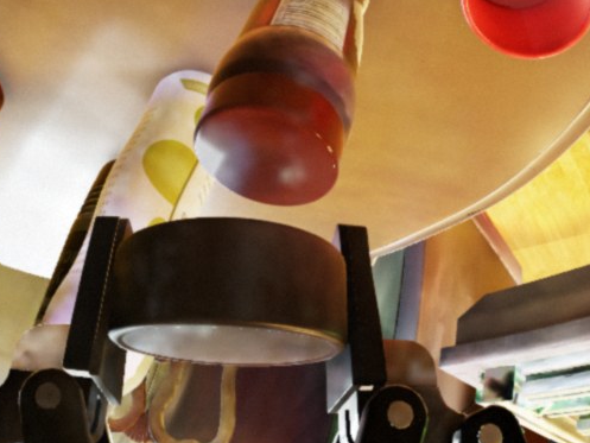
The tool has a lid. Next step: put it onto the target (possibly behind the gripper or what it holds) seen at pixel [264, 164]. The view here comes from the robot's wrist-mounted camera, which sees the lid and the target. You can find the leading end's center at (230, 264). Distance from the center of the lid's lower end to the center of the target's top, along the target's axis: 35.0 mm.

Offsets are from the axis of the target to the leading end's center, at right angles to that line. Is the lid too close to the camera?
Yes.
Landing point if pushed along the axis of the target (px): (268, 147)
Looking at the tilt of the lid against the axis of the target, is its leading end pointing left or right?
Left
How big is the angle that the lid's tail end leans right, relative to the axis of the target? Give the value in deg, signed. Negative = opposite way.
15
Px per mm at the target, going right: 3.7
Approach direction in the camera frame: [0.30, -0.84, 0.45]
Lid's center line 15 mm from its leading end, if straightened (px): (210, 327)
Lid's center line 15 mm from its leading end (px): (228, 332)
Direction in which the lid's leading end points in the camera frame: [0.05, -0.93, 0.38]
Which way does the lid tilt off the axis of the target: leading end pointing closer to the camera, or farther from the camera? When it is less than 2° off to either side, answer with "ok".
Closer
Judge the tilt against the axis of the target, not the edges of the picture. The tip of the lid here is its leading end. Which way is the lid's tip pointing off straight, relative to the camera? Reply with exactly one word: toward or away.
toward
